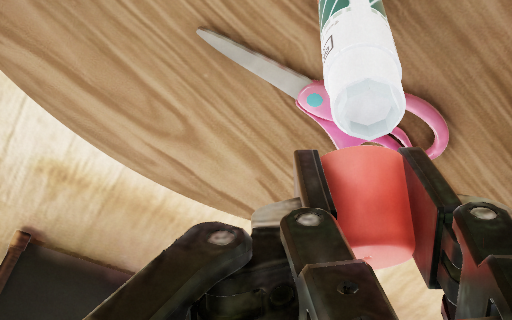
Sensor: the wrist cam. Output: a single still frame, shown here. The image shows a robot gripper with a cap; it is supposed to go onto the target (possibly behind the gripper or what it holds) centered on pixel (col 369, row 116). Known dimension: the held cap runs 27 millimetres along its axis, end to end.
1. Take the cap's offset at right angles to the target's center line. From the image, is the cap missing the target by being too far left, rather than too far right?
Yes

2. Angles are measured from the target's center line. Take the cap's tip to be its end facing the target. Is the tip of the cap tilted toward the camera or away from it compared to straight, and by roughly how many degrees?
Toward the camera, 26°
